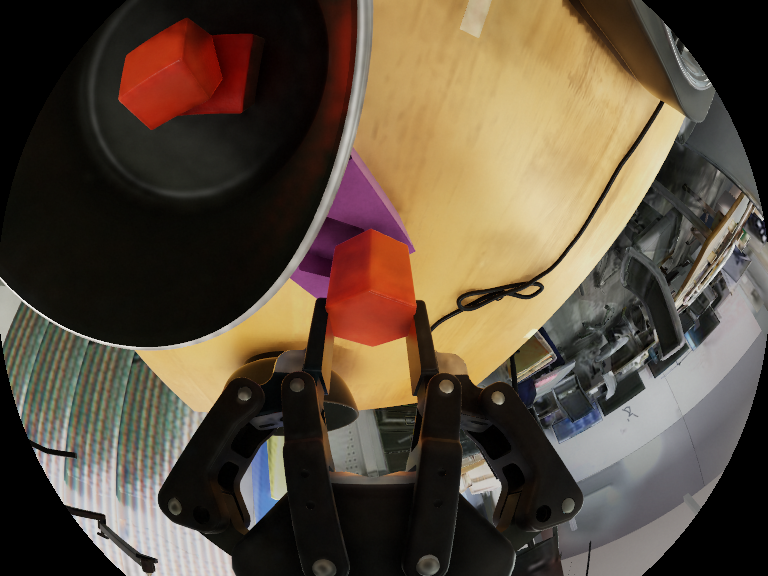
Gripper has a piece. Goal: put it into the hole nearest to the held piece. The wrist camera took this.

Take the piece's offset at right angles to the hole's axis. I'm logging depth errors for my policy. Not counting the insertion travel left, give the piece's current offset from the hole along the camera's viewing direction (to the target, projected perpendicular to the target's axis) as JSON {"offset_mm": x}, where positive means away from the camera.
{"offset_mm": 6}

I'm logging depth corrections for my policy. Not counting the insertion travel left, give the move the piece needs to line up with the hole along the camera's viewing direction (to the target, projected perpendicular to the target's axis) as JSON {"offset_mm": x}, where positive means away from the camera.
{"offset_mm": -6}

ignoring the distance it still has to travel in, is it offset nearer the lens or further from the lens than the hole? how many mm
further from the lens, 6 mm

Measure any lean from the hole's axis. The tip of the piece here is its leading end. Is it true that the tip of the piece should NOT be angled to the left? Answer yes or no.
no

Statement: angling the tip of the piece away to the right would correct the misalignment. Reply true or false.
false

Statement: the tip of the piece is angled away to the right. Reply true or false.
true

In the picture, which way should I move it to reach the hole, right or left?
left

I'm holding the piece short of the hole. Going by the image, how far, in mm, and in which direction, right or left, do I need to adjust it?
21 mm, left
